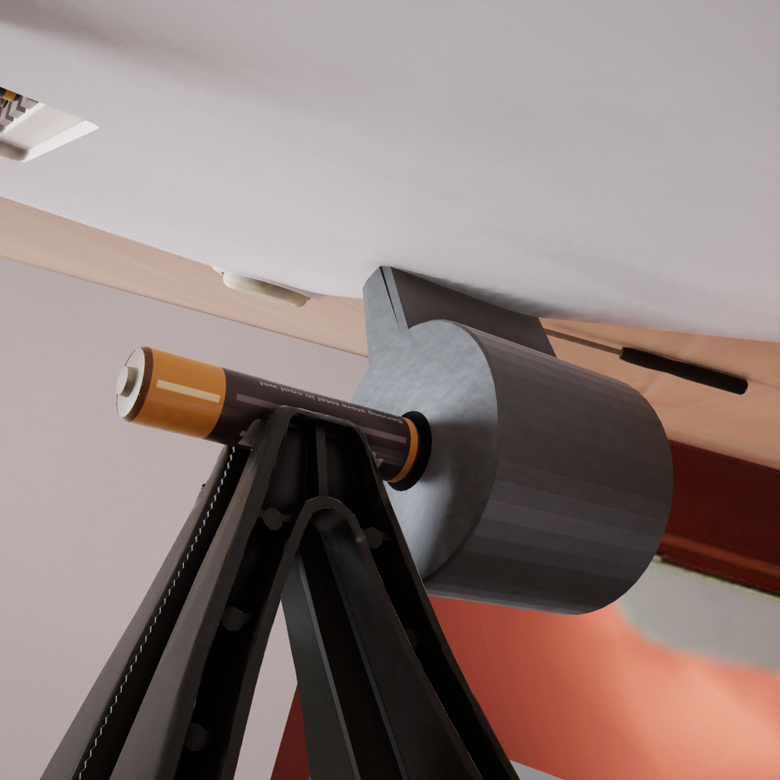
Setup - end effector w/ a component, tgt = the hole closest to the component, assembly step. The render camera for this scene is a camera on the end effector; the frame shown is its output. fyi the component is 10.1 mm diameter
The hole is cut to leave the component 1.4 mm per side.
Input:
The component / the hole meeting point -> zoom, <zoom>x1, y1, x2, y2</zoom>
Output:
<zoom>130, 250, 520, 640</zoom>
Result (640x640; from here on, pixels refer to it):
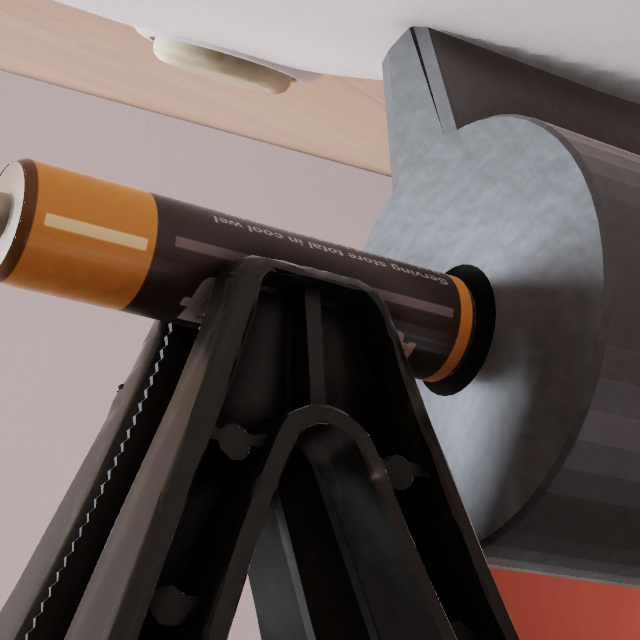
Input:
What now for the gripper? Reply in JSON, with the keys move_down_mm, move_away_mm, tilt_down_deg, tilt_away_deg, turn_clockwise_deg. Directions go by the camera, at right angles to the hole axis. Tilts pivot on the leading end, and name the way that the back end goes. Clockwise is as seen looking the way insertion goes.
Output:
{"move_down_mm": -0.2, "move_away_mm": 3.2, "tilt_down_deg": 0, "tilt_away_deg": 0, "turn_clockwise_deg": 0}
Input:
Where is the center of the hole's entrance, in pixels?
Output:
(454, 329)
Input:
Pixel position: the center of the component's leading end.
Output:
(447, 330)
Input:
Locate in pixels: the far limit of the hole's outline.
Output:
(418, 320)
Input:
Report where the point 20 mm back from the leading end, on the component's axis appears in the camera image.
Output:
(262, 283)
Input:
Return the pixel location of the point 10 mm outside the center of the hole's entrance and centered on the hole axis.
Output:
(368, 308)
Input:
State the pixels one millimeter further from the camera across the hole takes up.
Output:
5.9
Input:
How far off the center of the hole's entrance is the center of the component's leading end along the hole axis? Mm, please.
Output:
2.9 mm
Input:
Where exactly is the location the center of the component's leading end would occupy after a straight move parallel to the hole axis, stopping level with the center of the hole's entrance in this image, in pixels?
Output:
(472, 336)
